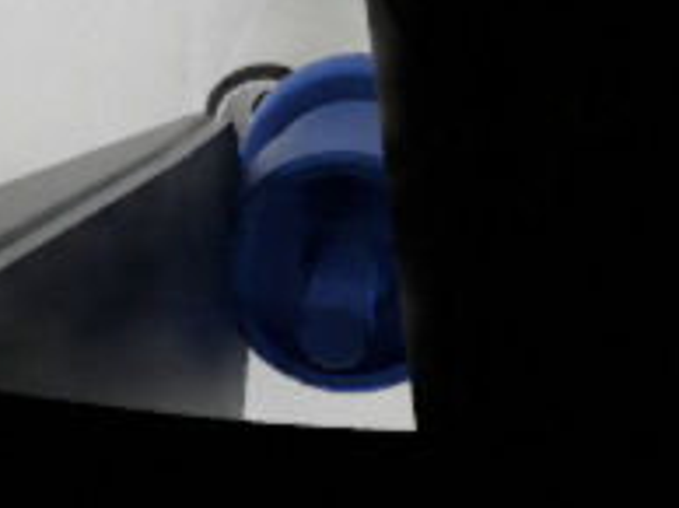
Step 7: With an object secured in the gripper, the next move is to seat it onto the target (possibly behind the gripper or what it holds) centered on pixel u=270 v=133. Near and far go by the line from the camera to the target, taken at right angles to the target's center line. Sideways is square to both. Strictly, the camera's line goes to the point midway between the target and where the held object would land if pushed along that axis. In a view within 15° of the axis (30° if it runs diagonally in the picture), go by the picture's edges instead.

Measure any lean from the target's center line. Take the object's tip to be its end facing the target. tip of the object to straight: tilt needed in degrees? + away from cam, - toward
-9°

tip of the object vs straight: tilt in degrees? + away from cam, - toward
+9°

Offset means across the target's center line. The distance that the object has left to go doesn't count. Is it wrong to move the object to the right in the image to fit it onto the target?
Yes

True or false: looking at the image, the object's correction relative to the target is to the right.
False

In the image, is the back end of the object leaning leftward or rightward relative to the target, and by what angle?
Rightward, 4°

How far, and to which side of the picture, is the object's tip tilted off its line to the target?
4° to the left

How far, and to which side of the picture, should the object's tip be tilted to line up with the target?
4° to the right
